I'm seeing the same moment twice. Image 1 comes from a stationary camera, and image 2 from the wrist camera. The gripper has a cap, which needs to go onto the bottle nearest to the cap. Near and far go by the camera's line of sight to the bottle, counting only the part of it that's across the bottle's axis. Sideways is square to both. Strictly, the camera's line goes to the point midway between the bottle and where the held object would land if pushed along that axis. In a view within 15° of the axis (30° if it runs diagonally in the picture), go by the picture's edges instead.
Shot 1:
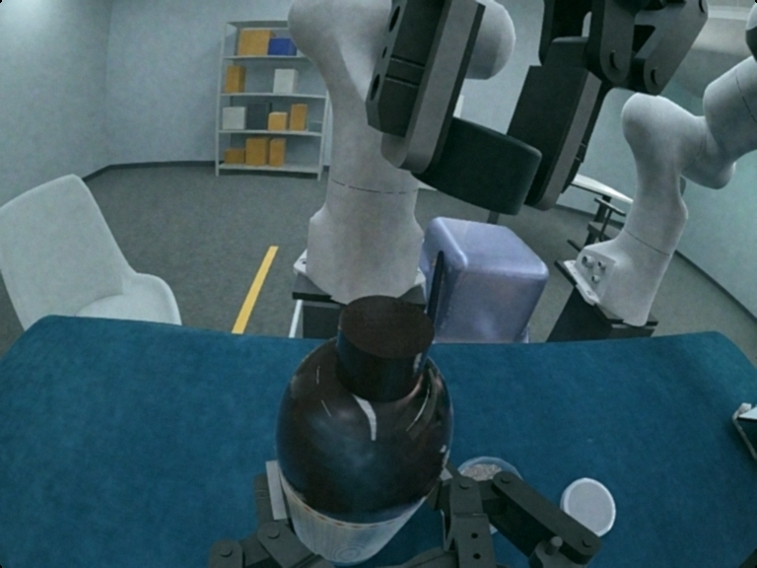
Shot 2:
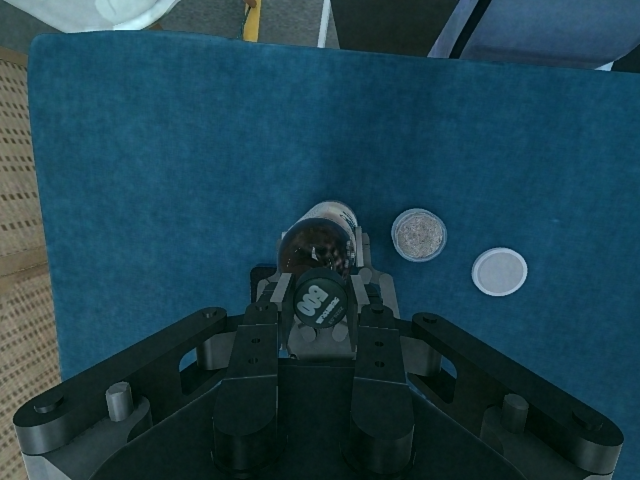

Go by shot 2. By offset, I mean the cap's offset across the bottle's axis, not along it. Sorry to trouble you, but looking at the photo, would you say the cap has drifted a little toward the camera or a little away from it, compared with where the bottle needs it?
toward
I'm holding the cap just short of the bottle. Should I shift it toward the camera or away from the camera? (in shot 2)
I should shift it away from the camera.
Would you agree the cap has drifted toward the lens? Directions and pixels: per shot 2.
Yes
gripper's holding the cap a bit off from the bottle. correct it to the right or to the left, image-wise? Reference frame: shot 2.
to the left
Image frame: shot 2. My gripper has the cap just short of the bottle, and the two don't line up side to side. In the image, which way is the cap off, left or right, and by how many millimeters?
Right, 11.8 mm
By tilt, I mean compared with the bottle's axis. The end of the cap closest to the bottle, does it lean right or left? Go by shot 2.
It leans left.
